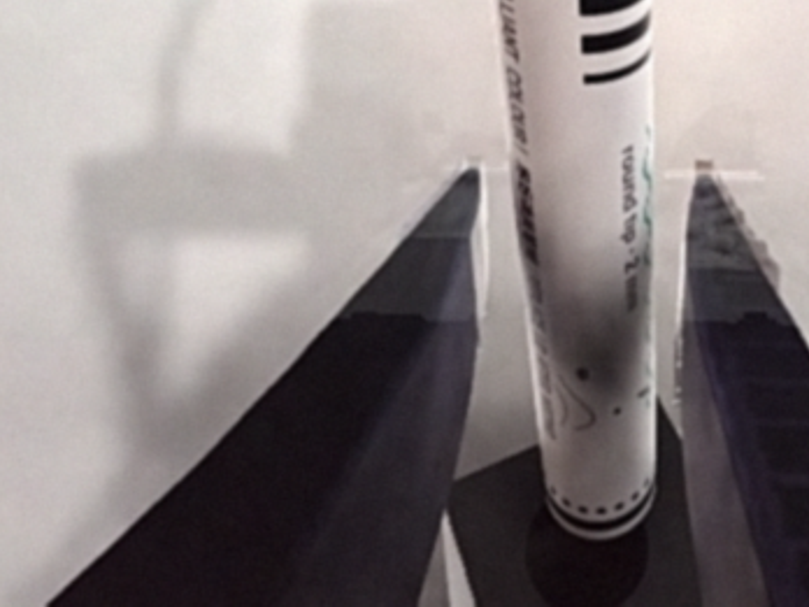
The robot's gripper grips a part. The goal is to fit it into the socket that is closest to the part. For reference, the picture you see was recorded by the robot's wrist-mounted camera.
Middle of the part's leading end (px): (601, 500)
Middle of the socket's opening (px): (587, 547)
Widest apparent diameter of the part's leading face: 92 px
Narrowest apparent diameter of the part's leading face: 87 px
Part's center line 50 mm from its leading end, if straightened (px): (613, 255)
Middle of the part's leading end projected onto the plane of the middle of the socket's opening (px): (601, 505)
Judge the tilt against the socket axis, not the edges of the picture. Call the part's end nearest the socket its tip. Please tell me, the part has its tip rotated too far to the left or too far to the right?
Too far to the right.
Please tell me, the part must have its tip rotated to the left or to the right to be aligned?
To the left.
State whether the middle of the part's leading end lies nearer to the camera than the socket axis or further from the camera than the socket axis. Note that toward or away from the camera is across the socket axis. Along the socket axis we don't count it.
Further
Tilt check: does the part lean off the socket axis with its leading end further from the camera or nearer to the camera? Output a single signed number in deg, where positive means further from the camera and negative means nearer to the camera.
1
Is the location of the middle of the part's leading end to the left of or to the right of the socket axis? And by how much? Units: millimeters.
Right, 1.7 mm
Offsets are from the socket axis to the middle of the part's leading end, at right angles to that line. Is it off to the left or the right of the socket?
right
